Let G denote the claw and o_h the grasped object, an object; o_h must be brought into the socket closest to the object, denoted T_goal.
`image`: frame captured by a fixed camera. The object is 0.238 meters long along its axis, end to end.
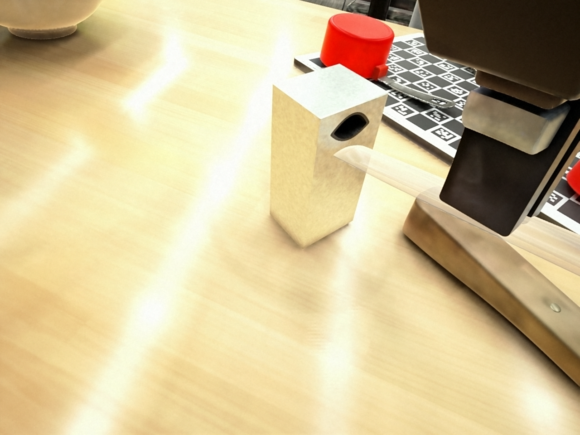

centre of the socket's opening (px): (350, 126)
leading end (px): (345, 150)
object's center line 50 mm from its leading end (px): (461, 201)
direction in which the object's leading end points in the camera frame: [-0.62, -0.44, 0.65]
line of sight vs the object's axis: 52°
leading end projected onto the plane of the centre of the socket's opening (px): (339, 146)
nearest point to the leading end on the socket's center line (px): (356, 130)
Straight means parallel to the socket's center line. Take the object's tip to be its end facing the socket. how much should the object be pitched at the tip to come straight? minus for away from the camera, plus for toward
+7°
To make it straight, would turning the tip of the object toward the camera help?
Yes
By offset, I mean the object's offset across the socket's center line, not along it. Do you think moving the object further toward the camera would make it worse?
No
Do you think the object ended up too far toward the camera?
No
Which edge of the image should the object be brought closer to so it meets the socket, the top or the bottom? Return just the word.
top
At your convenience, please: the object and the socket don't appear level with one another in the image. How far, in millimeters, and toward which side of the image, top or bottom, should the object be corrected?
Toward the top, 8.5 mm
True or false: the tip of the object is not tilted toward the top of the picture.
True
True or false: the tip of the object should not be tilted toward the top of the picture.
False
